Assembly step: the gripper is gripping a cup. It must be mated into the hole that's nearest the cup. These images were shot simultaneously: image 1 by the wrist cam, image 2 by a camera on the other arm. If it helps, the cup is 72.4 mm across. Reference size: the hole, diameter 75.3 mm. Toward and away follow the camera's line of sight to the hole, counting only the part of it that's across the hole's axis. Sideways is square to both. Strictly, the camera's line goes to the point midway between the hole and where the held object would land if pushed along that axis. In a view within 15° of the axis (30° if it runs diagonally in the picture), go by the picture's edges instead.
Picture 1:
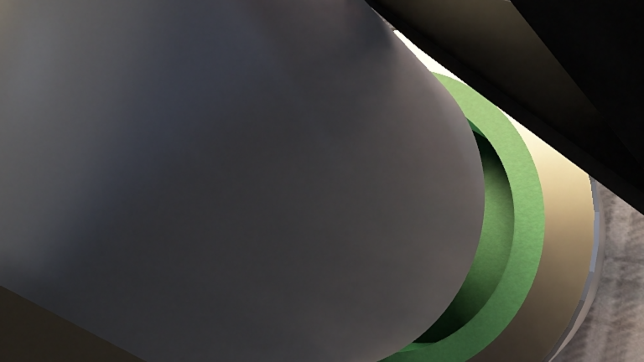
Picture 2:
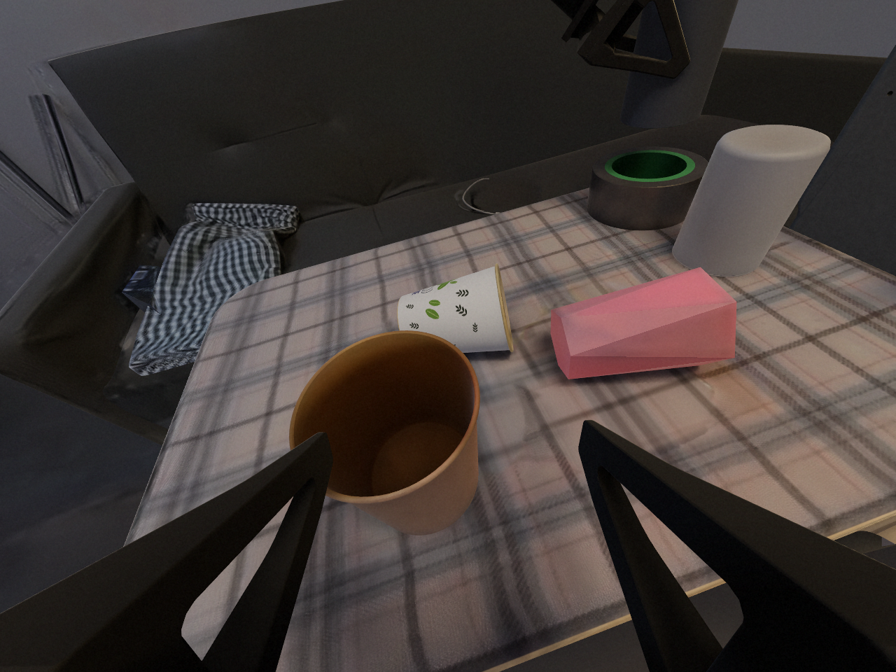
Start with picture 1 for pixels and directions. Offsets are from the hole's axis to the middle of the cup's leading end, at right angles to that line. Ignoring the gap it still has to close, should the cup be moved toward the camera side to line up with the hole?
No
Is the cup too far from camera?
No
